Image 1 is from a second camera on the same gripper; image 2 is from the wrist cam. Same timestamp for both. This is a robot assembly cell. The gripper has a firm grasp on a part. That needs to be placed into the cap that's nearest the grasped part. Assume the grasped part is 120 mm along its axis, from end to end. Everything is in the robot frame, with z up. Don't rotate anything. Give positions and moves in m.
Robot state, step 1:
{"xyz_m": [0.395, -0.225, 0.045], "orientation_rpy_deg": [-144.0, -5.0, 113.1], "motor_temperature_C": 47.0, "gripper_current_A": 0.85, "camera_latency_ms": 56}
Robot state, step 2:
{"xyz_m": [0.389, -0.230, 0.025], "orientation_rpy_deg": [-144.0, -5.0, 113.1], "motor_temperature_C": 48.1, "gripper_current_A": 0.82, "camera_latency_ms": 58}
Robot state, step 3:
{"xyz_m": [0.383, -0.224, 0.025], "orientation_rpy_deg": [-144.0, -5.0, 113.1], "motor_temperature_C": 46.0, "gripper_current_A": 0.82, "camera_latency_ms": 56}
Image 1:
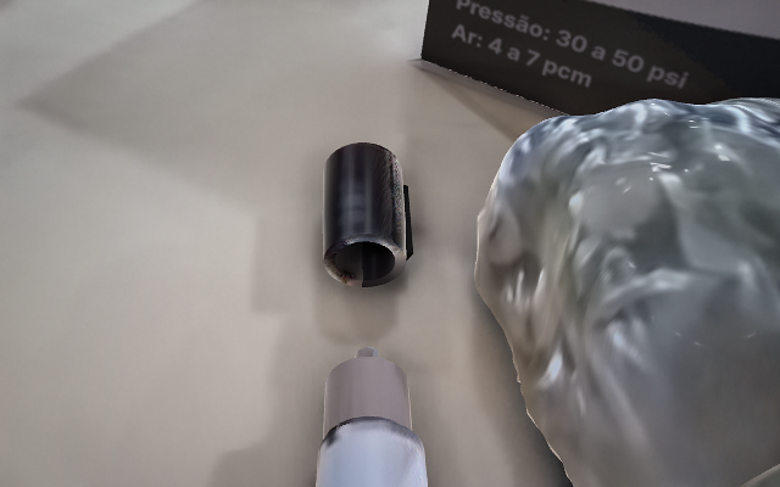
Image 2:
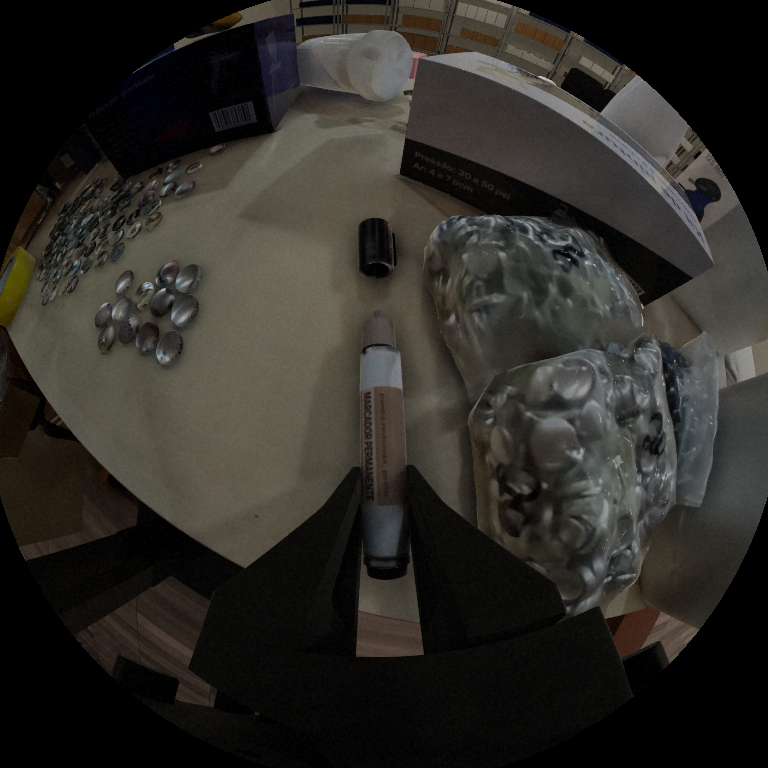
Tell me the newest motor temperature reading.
46.0 C
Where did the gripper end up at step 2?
[0.389, -0.230, 0.025]
